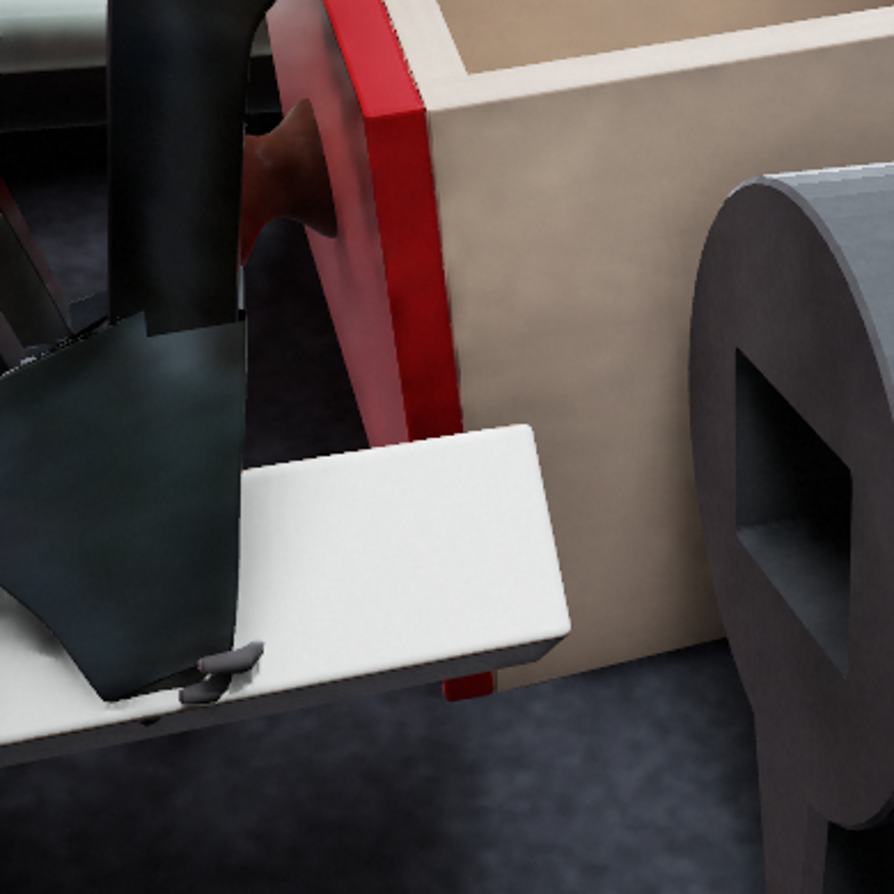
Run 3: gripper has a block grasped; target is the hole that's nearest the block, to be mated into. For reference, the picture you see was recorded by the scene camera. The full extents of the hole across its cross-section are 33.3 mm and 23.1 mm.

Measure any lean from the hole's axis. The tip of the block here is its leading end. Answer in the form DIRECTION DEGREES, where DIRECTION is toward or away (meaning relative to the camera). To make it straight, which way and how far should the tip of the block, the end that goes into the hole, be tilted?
away 5.5
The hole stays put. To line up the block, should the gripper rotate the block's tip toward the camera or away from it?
Rotate the tip 5.5° away from the camera.
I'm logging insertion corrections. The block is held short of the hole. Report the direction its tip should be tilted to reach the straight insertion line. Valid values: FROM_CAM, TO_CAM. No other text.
FROM_CAM
